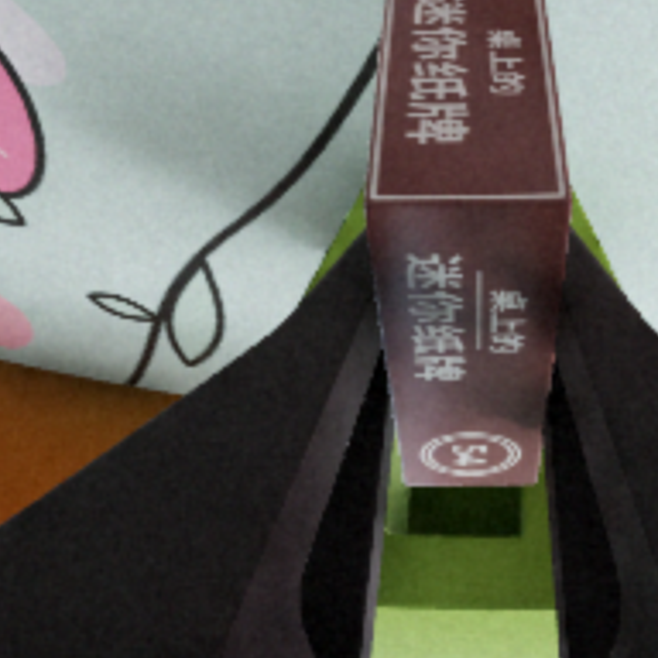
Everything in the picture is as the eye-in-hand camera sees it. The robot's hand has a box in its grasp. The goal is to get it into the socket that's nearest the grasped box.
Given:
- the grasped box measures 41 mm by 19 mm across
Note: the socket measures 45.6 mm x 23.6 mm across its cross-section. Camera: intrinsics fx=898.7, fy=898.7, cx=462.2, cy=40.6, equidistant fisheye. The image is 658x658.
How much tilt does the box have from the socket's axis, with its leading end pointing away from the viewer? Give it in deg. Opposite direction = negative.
+1
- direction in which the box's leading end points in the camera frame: [0.01, 0.79, 0.61]
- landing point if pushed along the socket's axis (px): (472, 446)
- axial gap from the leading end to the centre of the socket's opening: 26.1 mm
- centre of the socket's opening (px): (459, 423)
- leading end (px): (469, 369)
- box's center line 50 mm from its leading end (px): (466, 138)
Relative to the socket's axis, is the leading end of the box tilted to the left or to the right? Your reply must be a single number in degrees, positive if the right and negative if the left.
-1
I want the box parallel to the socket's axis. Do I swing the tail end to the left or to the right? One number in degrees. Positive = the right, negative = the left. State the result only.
-1
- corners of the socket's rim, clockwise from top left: (402, 323), (522, 323), (525, 536), (384, 534)
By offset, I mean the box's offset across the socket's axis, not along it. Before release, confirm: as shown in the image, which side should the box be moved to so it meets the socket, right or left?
Left
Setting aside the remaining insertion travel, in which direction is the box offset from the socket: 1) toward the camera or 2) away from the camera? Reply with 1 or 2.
1
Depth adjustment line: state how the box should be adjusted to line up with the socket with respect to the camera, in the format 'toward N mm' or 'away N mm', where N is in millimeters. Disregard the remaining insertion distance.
away 5.1 mm
